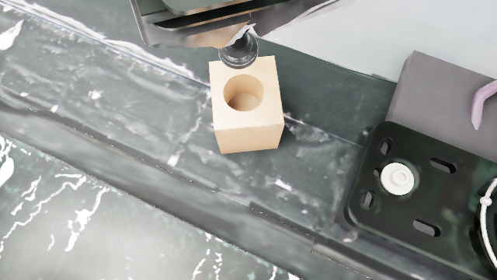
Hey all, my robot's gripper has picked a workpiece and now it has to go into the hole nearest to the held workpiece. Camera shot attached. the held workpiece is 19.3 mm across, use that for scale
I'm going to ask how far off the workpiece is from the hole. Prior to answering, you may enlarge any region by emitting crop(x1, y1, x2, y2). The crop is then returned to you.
crop(180, 20, 300, 140)
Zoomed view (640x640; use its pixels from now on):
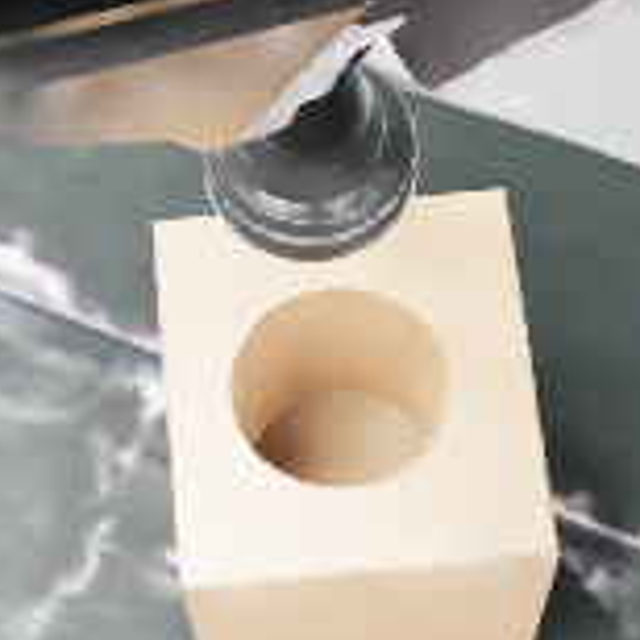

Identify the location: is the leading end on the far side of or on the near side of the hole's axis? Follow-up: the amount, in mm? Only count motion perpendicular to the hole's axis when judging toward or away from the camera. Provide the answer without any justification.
7.7 mm to the far side

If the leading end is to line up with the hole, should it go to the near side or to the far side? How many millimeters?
7.7 mm to the near side

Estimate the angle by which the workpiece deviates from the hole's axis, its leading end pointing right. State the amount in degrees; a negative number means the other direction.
-1

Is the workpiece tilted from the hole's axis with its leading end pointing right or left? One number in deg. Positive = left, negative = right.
1

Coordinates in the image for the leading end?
(311, 169)

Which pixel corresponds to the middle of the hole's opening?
(339, 386)

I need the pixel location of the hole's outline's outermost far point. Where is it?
(335, 287)

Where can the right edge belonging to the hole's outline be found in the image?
(450, 381)

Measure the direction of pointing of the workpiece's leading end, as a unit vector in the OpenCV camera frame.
[-0.01, 0.25, 0.97]

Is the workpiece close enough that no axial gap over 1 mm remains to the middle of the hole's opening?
No

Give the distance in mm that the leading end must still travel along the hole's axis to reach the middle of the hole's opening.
28.5 mm

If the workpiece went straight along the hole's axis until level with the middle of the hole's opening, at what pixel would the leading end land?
(319, 322)

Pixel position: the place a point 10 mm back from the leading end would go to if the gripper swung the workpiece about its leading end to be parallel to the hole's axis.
(307, 102)
